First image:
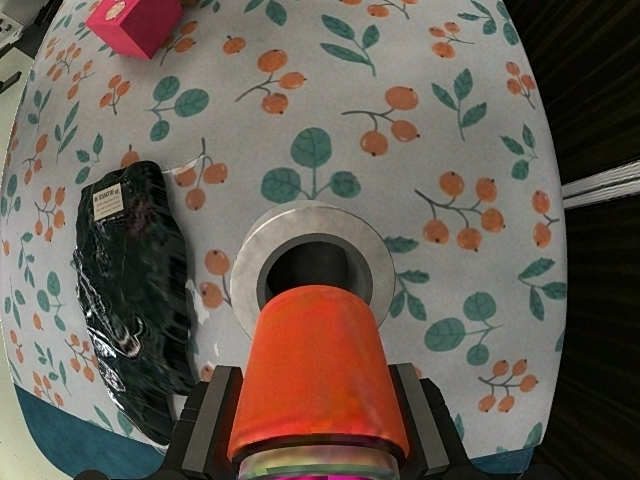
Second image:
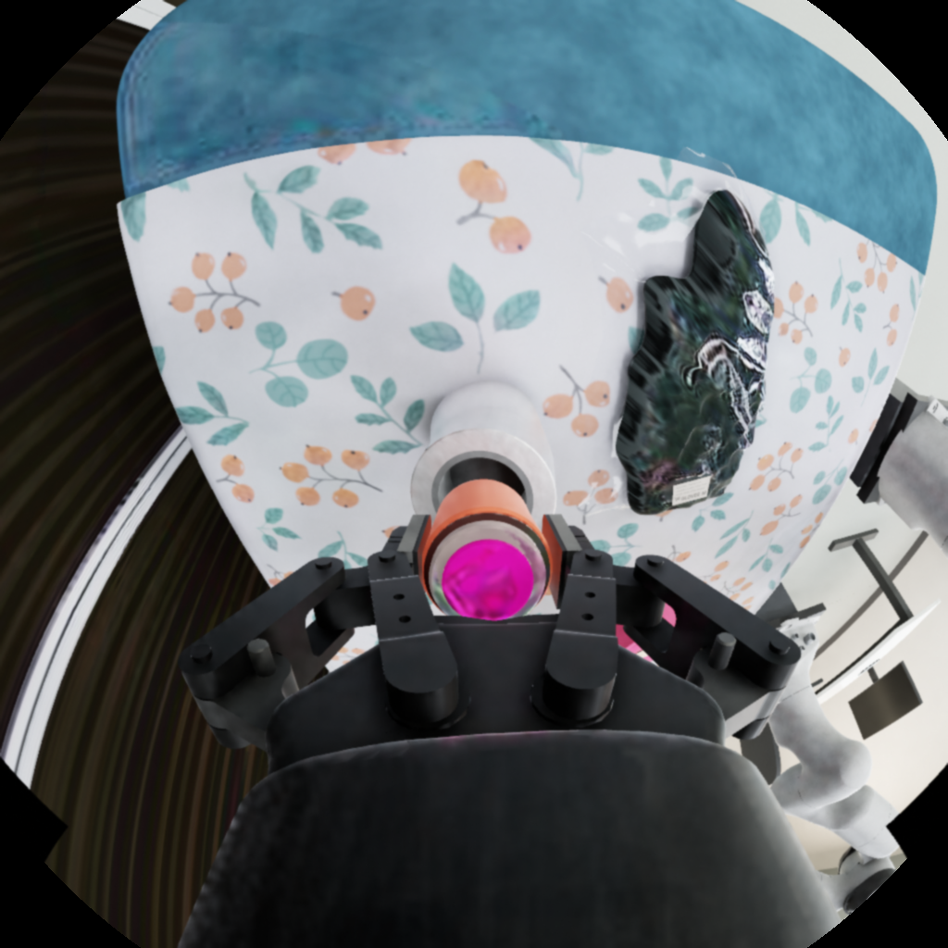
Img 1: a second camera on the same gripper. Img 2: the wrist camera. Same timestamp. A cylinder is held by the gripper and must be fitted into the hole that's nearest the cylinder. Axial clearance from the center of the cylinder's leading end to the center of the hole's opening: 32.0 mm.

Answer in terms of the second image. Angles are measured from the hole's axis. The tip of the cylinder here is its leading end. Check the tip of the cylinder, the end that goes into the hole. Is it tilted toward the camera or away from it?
Away from it

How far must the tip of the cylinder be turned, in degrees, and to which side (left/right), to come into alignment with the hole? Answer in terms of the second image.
5 degrees, right

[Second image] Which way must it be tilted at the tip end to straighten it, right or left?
right

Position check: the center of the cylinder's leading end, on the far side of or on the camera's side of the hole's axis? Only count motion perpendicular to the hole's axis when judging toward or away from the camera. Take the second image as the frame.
camera's side

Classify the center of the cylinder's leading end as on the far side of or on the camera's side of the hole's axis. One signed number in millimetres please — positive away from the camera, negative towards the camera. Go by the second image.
-4.2
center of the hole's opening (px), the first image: (316, 292)
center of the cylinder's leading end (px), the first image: (316, 333)
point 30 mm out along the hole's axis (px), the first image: (328, 322)
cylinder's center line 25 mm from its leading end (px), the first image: (318, 389)
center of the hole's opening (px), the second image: (481, 499)
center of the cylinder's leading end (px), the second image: (483, 526)
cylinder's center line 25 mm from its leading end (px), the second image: (484, 546)
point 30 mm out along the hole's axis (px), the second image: (473, 529)
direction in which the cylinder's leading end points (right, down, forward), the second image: [0.01, -0.18, 0.98]
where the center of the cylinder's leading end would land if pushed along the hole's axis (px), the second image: (491, 494)
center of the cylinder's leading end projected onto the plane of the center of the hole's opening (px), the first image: (305, 299)
